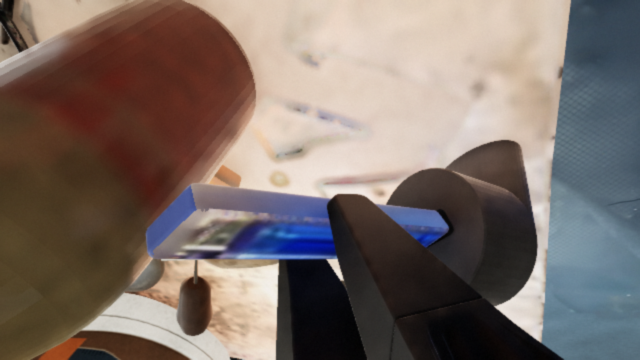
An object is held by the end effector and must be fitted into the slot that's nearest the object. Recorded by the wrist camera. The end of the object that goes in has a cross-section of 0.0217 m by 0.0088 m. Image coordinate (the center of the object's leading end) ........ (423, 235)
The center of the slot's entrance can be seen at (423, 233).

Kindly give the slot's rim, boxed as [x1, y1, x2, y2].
[397, 209, 453, 256]

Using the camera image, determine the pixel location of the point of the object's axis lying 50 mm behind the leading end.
(291, 228)

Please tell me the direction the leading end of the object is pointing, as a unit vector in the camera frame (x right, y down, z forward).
[0.82, 0.12, 0.56]

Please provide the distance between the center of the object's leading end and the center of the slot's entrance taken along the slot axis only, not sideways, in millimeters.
2 mm

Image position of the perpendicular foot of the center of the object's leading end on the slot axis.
(419, 233)

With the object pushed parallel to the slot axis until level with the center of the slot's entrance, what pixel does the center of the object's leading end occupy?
(428, 236)

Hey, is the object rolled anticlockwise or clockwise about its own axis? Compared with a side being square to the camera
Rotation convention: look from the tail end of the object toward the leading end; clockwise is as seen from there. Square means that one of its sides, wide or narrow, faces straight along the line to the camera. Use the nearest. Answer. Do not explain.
anticlockwise

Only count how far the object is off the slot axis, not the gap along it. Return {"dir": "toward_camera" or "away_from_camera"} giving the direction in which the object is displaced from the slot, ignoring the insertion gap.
{"dir": "toward_camera"}

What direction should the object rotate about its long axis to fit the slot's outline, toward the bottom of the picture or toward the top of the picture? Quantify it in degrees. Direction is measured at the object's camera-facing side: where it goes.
down, 4.4 degrees

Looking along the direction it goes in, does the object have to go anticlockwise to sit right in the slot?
No

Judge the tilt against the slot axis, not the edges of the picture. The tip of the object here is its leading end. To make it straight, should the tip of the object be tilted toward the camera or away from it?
The tip should be tilted 1.6° toward the camera.

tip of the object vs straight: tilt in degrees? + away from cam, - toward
+1.6°

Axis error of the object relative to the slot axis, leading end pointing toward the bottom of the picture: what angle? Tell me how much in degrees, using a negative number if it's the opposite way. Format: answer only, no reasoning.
-4.9

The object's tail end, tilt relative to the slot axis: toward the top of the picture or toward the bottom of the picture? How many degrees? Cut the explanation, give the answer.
down, 4.9 degrees

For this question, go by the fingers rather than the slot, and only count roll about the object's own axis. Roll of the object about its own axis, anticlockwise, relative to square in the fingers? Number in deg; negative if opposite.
1.8

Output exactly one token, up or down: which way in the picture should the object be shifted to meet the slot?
up

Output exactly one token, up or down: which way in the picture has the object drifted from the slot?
down
